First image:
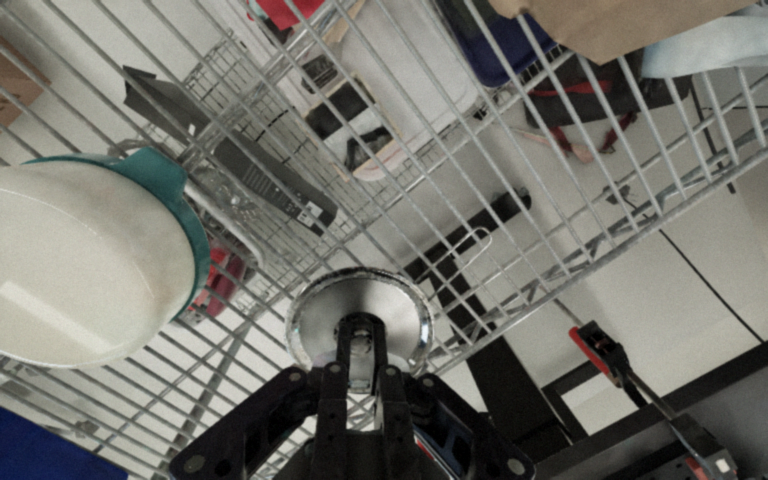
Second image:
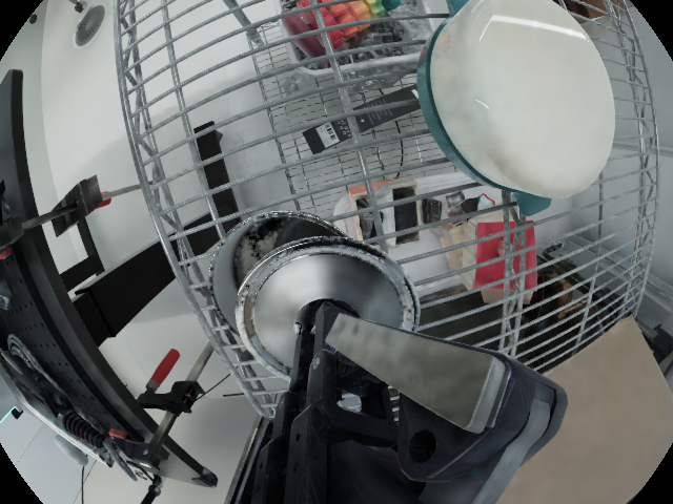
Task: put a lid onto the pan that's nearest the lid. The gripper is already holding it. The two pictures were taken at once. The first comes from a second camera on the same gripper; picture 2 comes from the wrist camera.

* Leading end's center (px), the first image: x=360, y=331
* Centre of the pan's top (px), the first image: x=365, y=345
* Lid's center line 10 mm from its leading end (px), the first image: x=360, y=341
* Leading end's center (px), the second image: x=327, y=323
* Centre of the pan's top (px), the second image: x=287, y=296
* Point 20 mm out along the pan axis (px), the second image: x=281, y=315
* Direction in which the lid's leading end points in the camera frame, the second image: [-0.03, -0.35, 0.94]
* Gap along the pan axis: 15.1 mm
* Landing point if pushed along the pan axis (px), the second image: x=328, y=308
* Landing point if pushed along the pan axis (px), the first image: x=360, y=317

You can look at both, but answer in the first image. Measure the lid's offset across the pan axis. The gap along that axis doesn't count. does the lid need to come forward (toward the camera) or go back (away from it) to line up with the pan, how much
back, 24.2 mm

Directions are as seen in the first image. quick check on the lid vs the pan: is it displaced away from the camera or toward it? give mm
toward the camera, 24.2 mm

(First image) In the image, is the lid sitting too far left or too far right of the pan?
Left

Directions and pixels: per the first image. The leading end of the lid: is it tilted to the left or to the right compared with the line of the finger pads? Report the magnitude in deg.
1° right
